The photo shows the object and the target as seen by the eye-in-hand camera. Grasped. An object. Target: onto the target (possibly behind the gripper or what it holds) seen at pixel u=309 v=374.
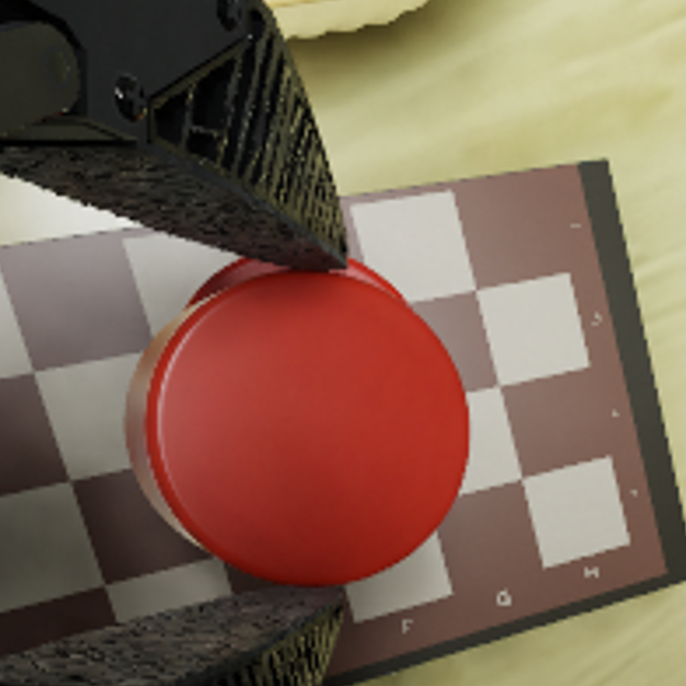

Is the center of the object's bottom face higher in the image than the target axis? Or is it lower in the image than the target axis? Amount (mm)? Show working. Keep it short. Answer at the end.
Leading end at [275, 428], target at [309, 374]
Gap along the axis ≈ 18.4 mm
Pushed straight on, it lands at [268, 426]
Its miss has a component of 51.2 px down in the image
Scale that way ≈ 4.72 px/mm
Offset = 51.2 / 4.72 = 10.8 mm
Answer: 10.8 mm lower
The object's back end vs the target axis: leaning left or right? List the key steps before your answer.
Leading end at [275, 428]
30 mm back along its center line: [313, 430]
If it were straight, that would be at [289, 432]
The difference has a component of 24.1 px right
At about 6.04 px/mm, that's 24.1 / 6.04 = 4.0 mm
Its back end leans asin(4.0 / 30) = 8° that way, so its leading end points left
Answer: right
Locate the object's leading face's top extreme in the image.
[268, 289]
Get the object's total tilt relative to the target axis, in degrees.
8
